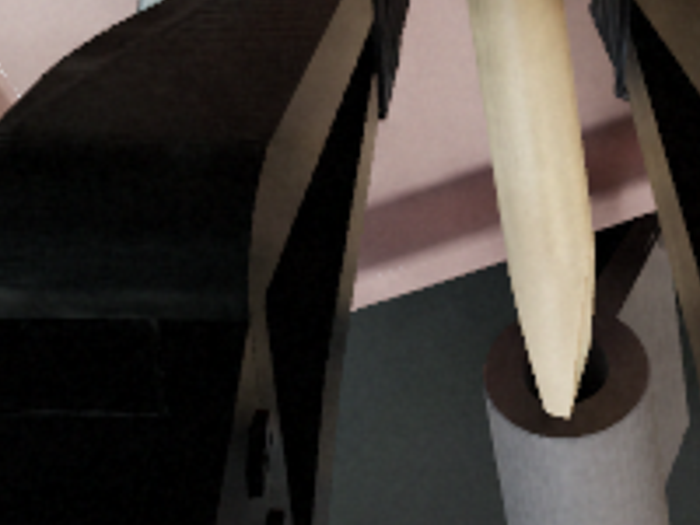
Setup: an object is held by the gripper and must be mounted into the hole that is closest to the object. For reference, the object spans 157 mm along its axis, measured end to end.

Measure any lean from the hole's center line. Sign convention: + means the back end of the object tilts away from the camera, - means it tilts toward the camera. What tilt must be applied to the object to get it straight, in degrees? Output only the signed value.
+3

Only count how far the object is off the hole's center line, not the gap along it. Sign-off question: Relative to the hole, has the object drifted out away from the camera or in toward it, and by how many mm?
In toward the camera, 5.7 mm

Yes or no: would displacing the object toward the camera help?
No
